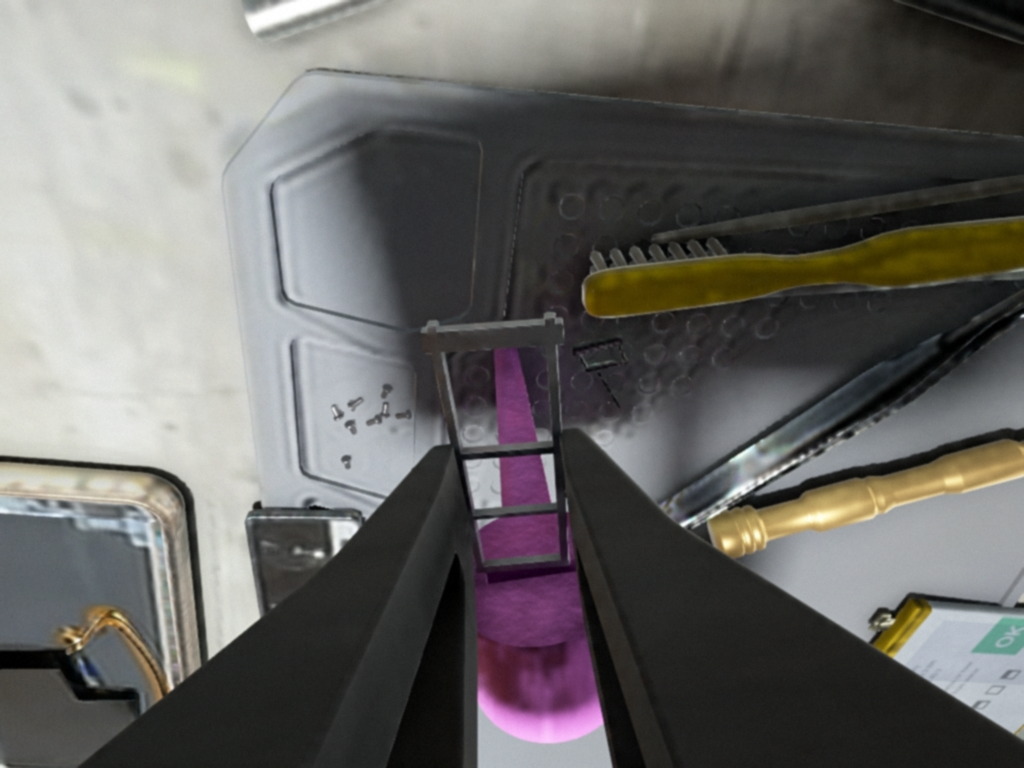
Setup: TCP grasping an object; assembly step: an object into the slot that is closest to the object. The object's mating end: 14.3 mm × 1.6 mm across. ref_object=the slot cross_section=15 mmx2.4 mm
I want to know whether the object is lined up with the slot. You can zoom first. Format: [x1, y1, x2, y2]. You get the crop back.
[360, 160, 800, 600]
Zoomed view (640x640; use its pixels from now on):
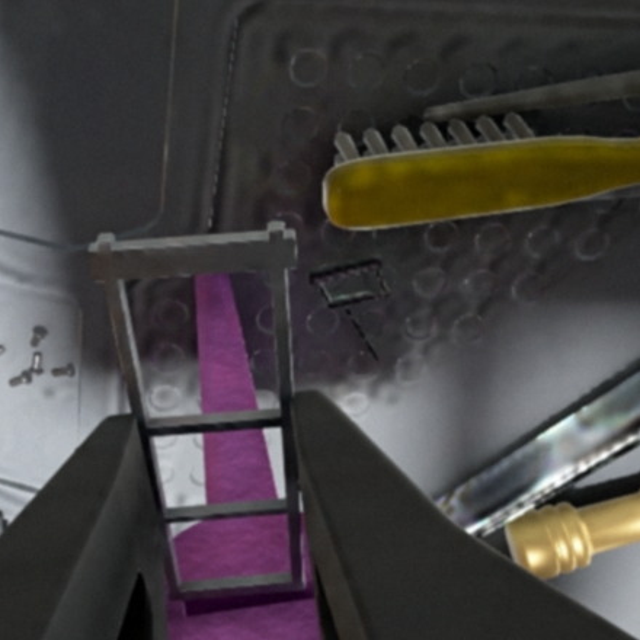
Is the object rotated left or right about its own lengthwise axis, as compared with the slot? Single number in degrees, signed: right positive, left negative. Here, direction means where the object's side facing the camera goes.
-7
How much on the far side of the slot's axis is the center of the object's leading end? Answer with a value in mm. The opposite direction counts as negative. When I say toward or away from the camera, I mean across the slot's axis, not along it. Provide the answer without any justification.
-0.2
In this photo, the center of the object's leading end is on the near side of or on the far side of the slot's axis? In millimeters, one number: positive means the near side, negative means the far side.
0.2
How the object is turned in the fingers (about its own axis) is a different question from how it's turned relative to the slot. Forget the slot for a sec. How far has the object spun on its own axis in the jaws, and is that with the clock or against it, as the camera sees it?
5 degrees with the clock
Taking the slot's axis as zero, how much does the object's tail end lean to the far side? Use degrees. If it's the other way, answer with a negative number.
0
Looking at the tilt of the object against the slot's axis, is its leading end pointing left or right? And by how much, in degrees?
Left, 1°
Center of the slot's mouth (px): (255, 597)
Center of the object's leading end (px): (237, 594)
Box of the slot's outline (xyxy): [182, 578, 329, 617]
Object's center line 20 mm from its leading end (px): (216, 445)
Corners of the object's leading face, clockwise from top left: (169, 591), (306, 586), (306, 598), (168, 603)
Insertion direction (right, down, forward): [0.12, 0.82, 0.56]
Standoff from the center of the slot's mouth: 1.1 mm
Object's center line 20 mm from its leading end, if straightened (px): (213, 447)
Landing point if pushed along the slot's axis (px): (238, 601)
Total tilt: 1°
